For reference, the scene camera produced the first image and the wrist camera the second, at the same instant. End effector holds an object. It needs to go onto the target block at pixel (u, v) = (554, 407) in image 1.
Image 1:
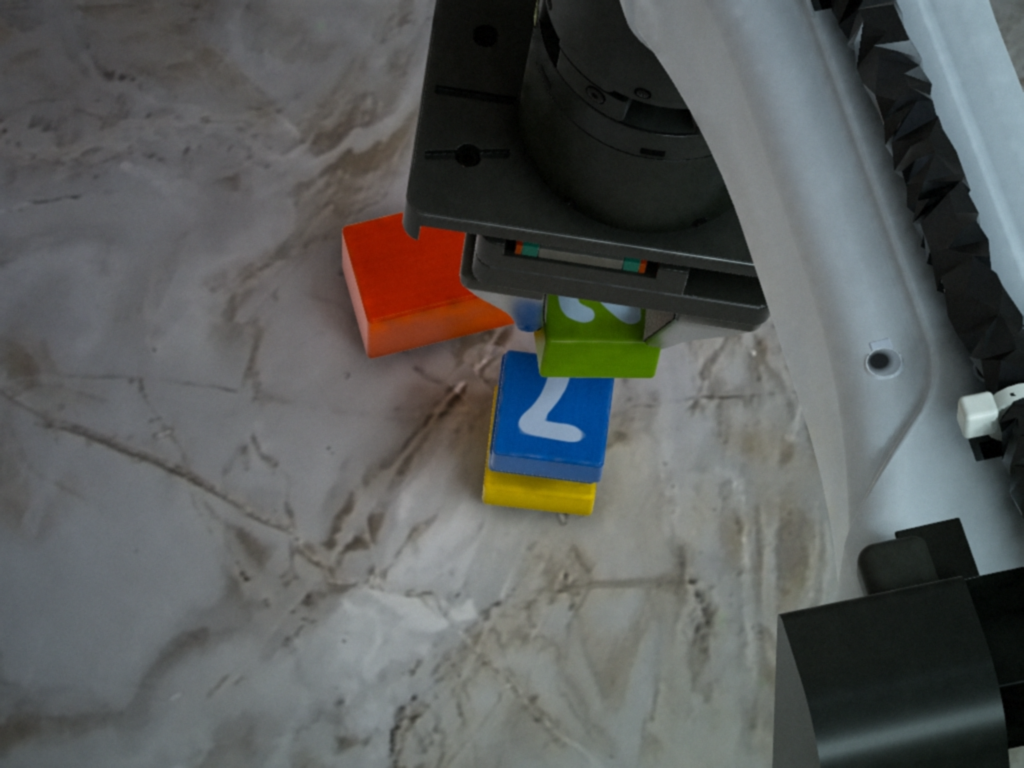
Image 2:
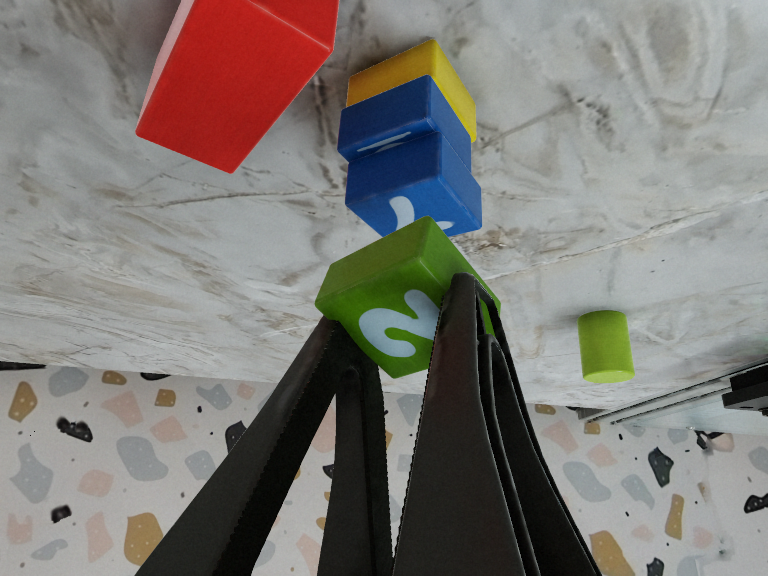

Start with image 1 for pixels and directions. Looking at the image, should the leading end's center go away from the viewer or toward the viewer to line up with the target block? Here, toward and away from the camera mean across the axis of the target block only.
Toward
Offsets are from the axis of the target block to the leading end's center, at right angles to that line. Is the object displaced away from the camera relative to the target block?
Yes
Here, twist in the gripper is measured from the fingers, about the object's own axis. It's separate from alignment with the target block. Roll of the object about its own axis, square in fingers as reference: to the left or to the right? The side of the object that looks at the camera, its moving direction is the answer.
Right
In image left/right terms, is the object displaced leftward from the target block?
No
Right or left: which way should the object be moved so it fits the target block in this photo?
left
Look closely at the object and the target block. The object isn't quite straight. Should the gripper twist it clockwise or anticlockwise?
clockwise
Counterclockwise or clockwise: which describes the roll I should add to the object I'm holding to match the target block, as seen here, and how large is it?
Clockwise, 10°.
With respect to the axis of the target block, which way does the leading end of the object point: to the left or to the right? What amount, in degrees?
Left, 2 degrees
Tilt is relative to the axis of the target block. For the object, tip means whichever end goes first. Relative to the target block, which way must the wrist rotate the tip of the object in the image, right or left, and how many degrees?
Right, 2 degrees
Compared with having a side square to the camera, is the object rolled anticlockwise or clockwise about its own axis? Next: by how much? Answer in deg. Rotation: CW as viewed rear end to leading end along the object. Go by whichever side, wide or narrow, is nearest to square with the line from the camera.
Anticlockwise, 15 degrees
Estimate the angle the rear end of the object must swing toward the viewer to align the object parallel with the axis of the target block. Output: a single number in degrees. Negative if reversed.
23
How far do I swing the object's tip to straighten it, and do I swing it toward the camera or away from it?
23°, away from the camera
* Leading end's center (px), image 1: [590, 336]
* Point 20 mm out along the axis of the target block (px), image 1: [558, 380]
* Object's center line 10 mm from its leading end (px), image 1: [596, 308]
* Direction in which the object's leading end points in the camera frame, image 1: [-0.12, 0.66, 0.74]
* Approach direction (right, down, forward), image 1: [-0.04, 0.33, 0.94]
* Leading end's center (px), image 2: [415, 282]
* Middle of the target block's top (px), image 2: [415, 218]
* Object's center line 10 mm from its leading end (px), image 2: [407, 313]
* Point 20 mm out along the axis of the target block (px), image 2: [413, 286]
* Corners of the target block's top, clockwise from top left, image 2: [342, 206], [439, 176], [484, 230], [397, 251]
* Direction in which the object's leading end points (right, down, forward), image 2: [0.21, -0.69, 0.69]
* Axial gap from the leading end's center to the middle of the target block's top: 24.4 mm
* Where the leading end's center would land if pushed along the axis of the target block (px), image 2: [417, 191]
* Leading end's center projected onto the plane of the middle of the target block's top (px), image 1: [585, 369]
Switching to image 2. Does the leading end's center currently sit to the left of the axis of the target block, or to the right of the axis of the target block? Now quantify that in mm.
Right, 0.4 mm
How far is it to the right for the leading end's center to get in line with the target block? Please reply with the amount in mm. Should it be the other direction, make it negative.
-0.4
